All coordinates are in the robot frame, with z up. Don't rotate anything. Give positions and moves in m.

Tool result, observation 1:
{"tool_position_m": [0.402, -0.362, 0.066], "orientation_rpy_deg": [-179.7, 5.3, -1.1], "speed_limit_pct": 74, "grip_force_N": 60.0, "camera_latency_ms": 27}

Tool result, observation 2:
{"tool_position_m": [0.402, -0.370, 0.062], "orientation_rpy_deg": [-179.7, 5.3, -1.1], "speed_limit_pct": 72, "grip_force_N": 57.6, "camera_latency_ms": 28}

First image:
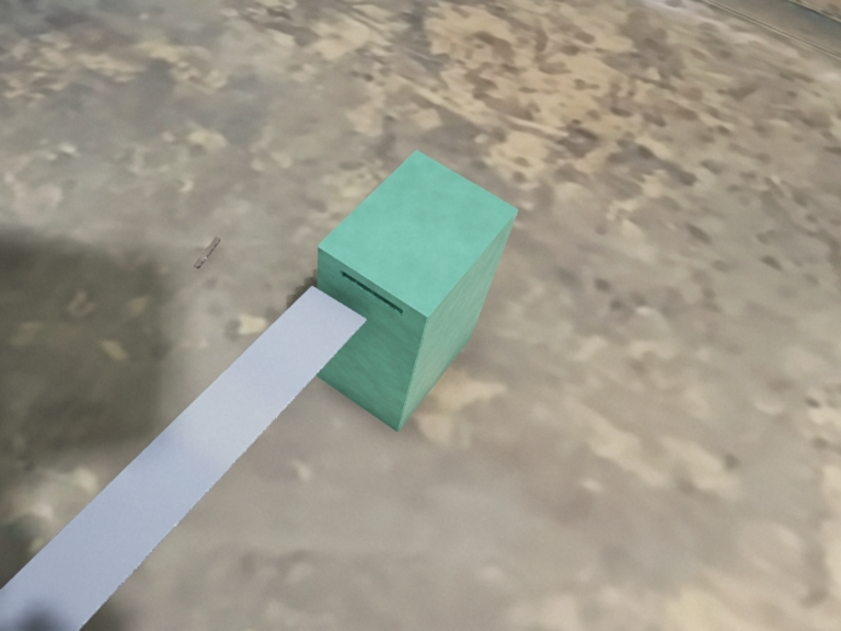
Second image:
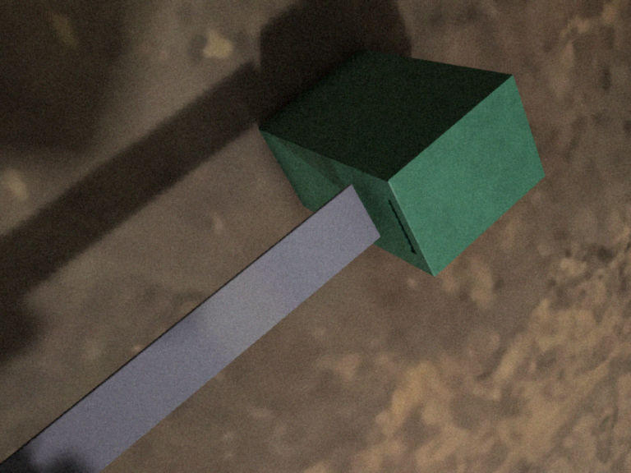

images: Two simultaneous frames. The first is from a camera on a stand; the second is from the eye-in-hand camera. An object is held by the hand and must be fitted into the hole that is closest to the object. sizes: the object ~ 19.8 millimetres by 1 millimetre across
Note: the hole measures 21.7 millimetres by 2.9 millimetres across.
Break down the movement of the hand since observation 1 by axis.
[0.000, -0.008, -0.004]

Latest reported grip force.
57.6 N

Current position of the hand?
[0.402, -0.370, 0.062]
